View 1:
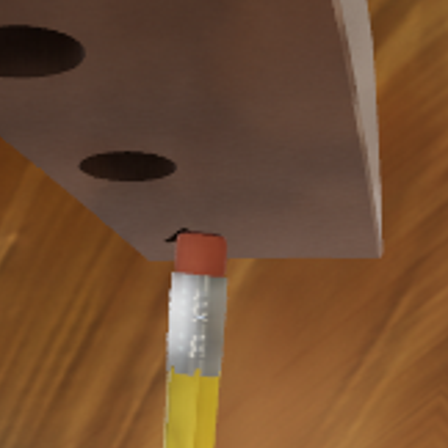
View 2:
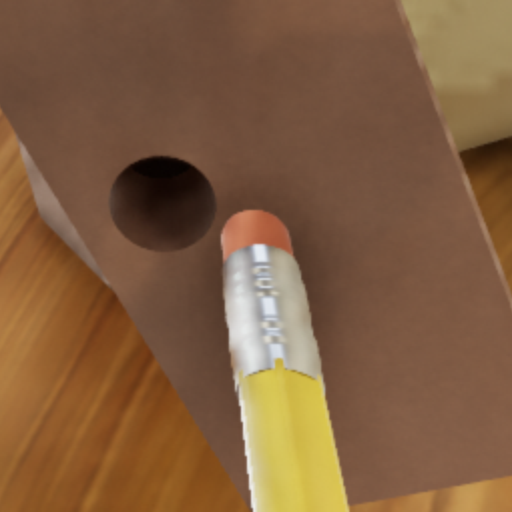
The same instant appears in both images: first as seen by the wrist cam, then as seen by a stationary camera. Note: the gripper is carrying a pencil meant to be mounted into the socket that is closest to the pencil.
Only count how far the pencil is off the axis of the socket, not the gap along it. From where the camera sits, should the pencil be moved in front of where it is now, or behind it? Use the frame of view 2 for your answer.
behind

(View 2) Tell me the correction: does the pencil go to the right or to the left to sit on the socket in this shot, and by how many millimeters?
To the left, 10 millimeters

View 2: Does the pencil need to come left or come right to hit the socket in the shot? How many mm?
Left, 10 mm

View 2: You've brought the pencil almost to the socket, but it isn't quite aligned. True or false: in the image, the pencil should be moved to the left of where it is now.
True

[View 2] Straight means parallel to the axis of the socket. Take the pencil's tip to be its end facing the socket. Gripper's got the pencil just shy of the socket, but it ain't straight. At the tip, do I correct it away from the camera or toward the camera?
Away

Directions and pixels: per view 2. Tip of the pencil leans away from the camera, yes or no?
No

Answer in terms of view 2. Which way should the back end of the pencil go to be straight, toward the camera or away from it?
Toward the camera, by 17°.
